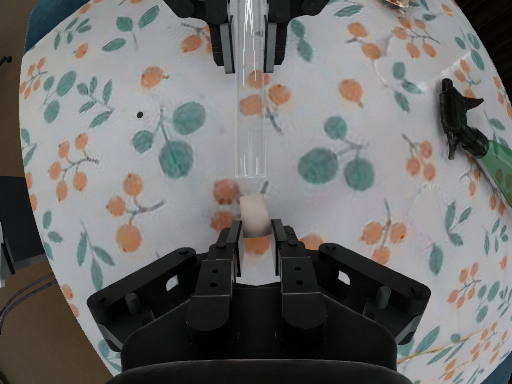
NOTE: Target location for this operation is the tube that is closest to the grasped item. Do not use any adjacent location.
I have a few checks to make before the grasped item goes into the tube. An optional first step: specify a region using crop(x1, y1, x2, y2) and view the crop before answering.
crop(200, 150, 300, 250)
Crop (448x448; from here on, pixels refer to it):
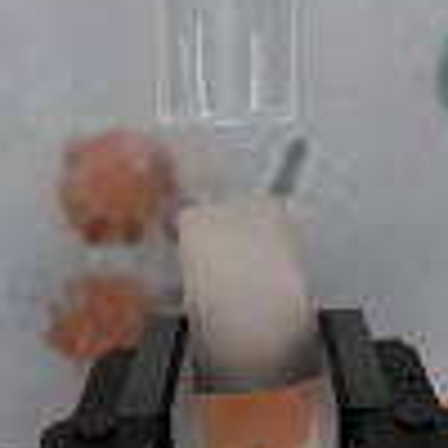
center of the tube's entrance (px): [227, 121]
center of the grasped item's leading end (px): [230, 203]
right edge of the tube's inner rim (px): [288, 120]
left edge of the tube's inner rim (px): [166, 122]
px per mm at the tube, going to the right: 7.0
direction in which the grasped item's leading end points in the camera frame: [-0.16, -0.98, 0.07]
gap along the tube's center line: 11.7 mm
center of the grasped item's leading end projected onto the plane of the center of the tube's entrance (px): [228, 123]
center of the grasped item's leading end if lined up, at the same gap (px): [228, 203]
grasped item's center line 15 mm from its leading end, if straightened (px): [231, 304]
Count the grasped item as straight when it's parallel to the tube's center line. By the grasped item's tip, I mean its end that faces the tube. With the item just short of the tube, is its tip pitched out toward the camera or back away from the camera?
Back away from the camera
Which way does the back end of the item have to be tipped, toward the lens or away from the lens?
Away from the lens
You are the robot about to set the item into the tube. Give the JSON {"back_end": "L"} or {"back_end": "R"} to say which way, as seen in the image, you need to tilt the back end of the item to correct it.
{"back_end": "L"}
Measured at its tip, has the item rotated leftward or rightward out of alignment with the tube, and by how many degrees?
Leftward, 8°
